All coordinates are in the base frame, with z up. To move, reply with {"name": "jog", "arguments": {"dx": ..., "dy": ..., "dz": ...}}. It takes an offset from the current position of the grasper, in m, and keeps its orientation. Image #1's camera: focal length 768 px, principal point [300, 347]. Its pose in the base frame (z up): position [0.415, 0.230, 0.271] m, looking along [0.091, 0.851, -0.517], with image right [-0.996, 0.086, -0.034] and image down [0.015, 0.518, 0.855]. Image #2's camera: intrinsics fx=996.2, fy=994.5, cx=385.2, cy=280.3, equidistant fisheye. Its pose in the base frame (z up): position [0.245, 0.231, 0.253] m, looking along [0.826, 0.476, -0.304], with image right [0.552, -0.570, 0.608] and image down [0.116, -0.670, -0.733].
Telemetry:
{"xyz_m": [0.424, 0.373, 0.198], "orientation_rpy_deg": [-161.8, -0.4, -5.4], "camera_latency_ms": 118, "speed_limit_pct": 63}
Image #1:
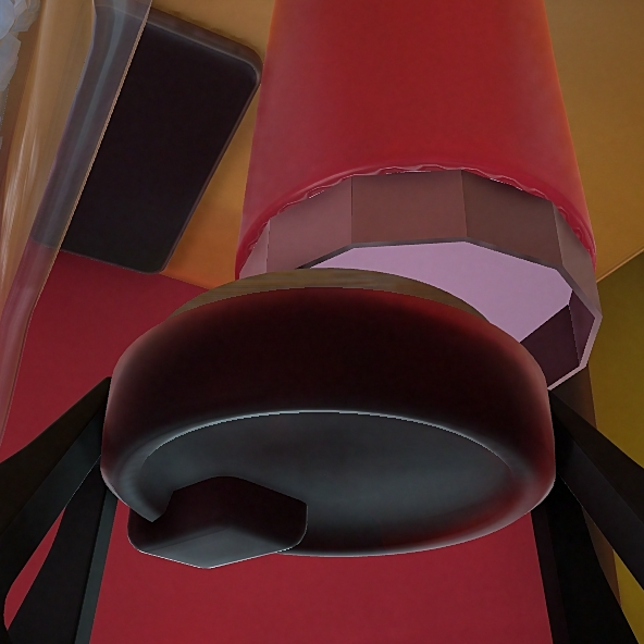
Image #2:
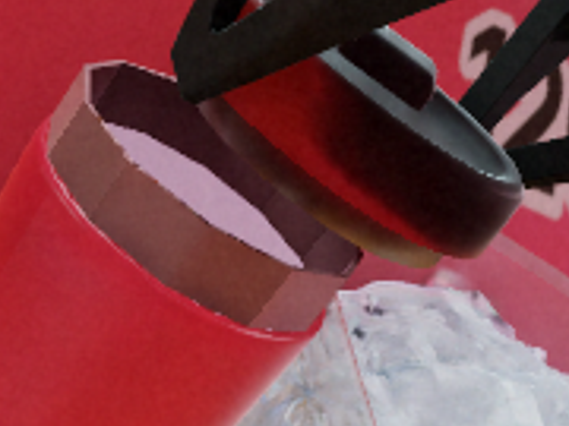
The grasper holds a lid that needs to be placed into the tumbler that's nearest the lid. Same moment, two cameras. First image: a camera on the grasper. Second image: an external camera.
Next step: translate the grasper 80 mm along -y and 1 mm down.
{"name": "jog", "arguments": {"dx": 0.000, "dy": -0.080, "dz": -0.001}}
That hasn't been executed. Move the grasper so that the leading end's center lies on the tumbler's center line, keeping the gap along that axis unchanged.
{"name": "jog", "arguments": {"dx": -0.018, "dy": 0.007, "dz": 0.000}}
